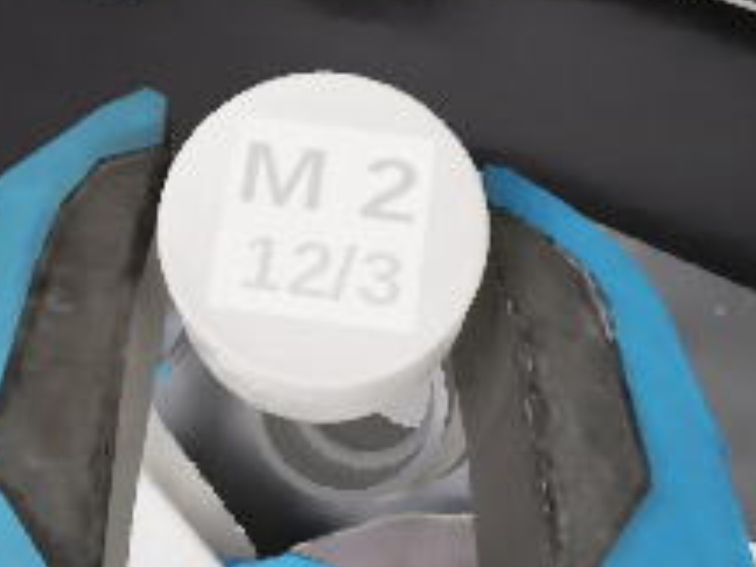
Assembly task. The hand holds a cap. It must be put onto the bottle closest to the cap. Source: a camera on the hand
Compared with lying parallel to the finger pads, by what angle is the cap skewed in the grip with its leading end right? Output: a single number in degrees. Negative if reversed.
2

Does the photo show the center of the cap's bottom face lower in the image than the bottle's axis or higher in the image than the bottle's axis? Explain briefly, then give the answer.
Leading end at [323, 275], bottle at [345, 399]
Gap along the axis ≈ 32.4 mm
Pushed straight on, it lands at [357, 279]
Its miss has a component of 120.3 px up in the image
Scale that way ≈ 5.81 px/mm
Offset = 120.3 / 5.81 = 20.7 mm
=> Higher

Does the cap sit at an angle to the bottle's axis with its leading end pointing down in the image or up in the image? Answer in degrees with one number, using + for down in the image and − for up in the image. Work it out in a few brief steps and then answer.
Leading end at [323, 275]
20 mm back along its center line: [323, 236]
If it were straight, that would be at [293, 272]
The difference has a component of 35.4 px up in the image
At about 8.02 px/mm, that's 35.4 / 8.02 = 4.4 mm
Its back end leans asin(4.4 / 20) = 13° that way, so its leading end points down in the image
=> 13

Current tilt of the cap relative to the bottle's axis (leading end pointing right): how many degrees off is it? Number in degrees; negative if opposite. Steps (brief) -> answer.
Leading end at [323, 275]
20 mm back along its center line: [323, 236]
If it were straight, that would be at [293, 272]
The difference has a component of 28.4 px right
At about 7.86 px/mm, that's 28.4 / 7.86 = 3.6 mm
Its back end leans asin(3.6 / 20) = 10° that way, so its leading end points left
=> -10

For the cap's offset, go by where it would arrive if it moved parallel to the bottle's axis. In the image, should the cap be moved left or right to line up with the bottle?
Left

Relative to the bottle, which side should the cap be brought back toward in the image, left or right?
Left

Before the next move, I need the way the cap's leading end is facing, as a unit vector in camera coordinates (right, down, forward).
[-0.02, 0.31, 0.95]
